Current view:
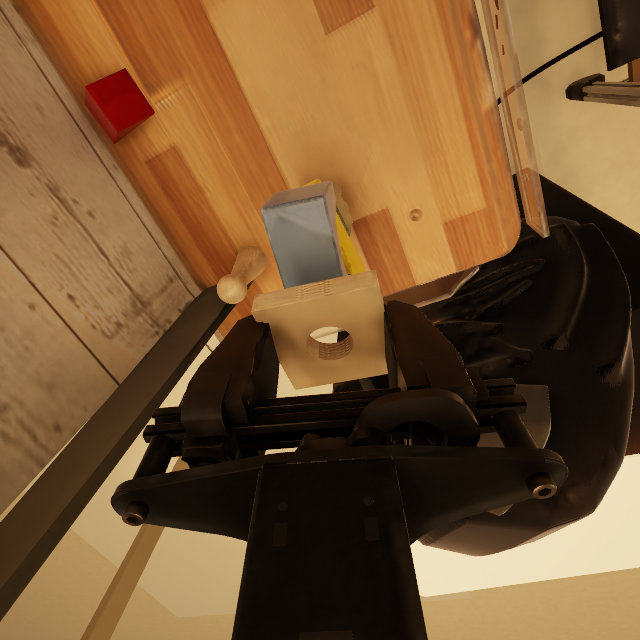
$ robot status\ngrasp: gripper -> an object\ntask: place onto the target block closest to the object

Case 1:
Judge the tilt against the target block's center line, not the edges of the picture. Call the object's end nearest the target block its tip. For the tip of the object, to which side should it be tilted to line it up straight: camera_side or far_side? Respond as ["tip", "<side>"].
["tip", "far_side"]

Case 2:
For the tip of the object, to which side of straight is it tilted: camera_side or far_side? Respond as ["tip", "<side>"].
["tip", "camera_side"]

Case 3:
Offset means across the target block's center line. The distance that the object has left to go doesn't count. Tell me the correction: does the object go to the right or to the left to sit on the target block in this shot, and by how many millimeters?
To the left, 15 millimeters

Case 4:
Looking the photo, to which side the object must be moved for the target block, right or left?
Left

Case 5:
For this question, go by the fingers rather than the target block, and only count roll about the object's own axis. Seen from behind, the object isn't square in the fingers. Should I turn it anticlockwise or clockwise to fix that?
clockwise

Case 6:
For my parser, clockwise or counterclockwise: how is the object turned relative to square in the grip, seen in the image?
counterclockwise

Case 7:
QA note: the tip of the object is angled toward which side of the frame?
Left

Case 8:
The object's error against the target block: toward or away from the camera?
Away

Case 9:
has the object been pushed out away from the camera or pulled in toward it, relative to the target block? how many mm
pushed out away from the camera, 2 mm

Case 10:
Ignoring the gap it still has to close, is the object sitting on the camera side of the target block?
No

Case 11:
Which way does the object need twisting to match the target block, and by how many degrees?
Clockwise, 3°

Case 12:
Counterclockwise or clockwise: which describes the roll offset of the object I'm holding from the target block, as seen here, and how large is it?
Counterclockwise, 3°.
